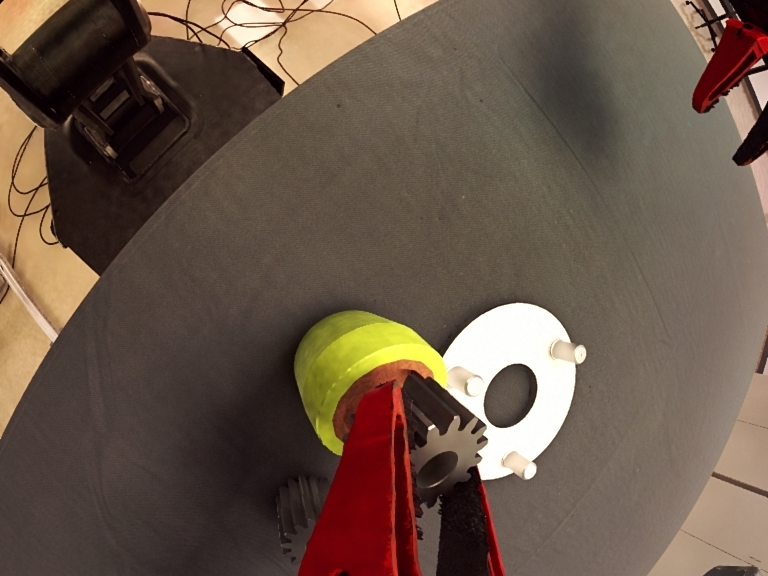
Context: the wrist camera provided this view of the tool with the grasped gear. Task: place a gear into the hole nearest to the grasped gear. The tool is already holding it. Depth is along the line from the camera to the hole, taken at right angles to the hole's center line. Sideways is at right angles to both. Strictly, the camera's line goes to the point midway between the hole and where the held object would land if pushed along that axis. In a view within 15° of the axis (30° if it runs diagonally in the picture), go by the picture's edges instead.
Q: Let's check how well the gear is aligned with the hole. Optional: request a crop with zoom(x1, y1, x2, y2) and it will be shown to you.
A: zoom(240, 250, 530, 540)
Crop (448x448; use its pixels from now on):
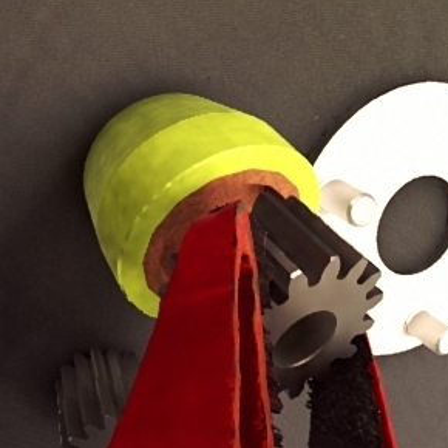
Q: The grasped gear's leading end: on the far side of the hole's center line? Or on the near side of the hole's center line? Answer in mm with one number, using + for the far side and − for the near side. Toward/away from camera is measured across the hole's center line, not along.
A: -24.6
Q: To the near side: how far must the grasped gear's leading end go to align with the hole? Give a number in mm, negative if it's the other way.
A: -24.6
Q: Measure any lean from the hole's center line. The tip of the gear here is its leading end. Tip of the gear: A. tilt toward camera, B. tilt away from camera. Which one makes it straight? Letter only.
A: A
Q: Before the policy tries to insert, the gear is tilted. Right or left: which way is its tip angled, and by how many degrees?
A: Left, 2 degrees
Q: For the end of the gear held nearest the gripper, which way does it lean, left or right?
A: right
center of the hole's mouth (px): (227, 243)
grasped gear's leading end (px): (243, 269)
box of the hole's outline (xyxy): [159, 183, 288, 294]
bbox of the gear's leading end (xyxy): [157, 191, 317, 335]
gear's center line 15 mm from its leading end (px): (277, 309)
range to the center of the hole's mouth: 16.9 cm
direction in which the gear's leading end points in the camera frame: [-0.47, -0.32, 0.83]
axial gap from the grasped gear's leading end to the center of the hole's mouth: 28.1 mm
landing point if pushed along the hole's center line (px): (190, 199)
